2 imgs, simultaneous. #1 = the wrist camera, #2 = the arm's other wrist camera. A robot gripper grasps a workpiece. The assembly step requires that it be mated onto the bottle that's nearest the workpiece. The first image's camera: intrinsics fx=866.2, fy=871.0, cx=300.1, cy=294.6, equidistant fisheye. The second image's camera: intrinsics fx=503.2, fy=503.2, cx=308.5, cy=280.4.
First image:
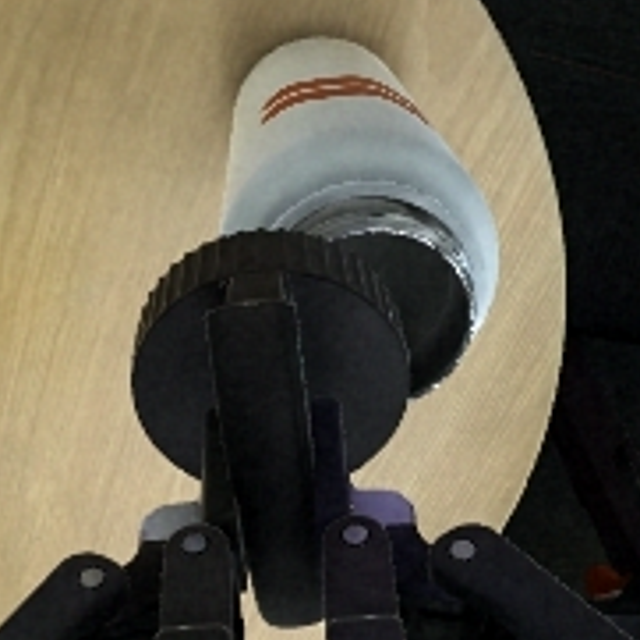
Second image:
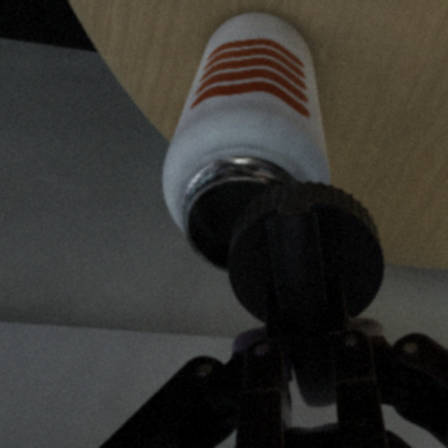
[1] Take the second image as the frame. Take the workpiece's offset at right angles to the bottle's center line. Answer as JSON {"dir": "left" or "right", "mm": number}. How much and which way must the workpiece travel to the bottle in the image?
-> {"dir": "left", "mm": 29.2}
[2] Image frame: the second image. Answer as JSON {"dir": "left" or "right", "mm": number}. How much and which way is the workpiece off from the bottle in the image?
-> {"dir": "right", "mm": 29.2}
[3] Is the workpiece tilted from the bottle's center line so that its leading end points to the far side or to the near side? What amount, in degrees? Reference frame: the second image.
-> 5.7° to the far side
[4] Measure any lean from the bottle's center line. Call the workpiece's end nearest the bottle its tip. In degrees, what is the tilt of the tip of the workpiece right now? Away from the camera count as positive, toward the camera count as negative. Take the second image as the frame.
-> +5.7°
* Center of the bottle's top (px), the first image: x=374, y=324
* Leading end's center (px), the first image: x=269, y=346
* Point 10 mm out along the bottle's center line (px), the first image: x=378, y=341
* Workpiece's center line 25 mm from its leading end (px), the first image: x=272, y=406
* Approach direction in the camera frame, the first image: [-0.04, -0.43, 0.90]
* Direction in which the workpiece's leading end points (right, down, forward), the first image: [-0.06, -0.52, 0.86]
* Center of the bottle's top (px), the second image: x=244, y=230
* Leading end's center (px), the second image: x=305, y=249
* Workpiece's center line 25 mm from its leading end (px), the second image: x=306, y=279
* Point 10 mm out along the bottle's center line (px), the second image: x=243, y=242
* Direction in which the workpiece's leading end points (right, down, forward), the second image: [-0.03, -0.57, 0.82]
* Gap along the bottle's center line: 15.0 mm
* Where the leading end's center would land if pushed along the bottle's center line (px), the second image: x=304, y=230
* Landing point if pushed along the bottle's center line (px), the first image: x=268, y=320
